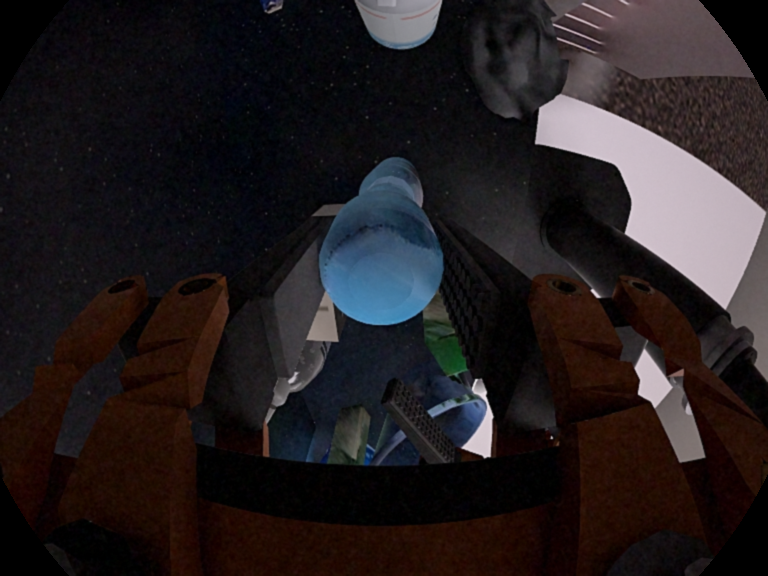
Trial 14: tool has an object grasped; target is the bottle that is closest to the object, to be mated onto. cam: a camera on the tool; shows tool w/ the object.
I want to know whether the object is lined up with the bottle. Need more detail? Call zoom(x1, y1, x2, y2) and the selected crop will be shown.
zoom(280, 100, 480, 300)
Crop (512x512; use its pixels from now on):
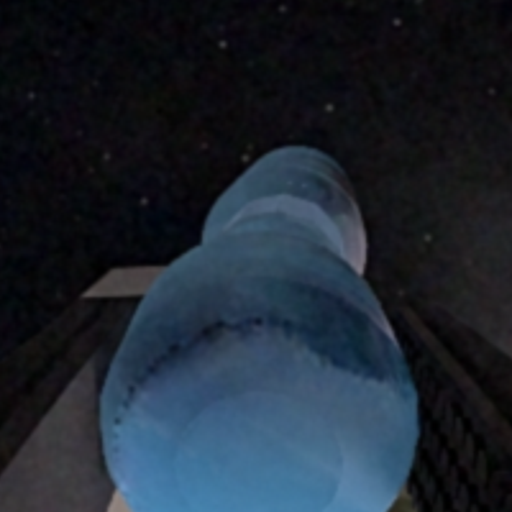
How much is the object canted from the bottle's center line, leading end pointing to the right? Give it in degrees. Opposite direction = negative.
-5
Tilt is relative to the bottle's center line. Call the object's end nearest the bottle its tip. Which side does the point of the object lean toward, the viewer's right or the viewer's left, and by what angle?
The viewer's left, 5°
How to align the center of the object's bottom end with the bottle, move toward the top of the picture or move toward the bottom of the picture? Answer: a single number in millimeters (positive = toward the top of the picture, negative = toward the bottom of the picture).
-3.8
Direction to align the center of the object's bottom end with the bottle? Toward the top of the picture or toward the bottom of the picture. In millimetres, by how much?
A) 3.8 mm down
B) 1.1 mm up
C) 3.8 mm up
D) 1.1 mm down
A
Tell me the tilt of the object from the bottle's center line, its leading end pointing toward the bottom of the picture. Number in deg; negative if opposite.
-1
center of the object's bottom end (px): (259, 360)
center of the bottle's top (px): (274, 283)
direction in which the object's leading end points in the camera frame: [0.00, -0.50, 0.86]
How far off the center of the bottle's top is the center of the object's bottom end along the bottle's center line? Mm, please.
Hard to tell from nearly end-on: probably 47 to 65 mm. A side view would help.
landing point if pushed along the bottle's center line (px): (284, 267)
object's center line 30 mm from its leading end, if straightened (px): (236, 453)
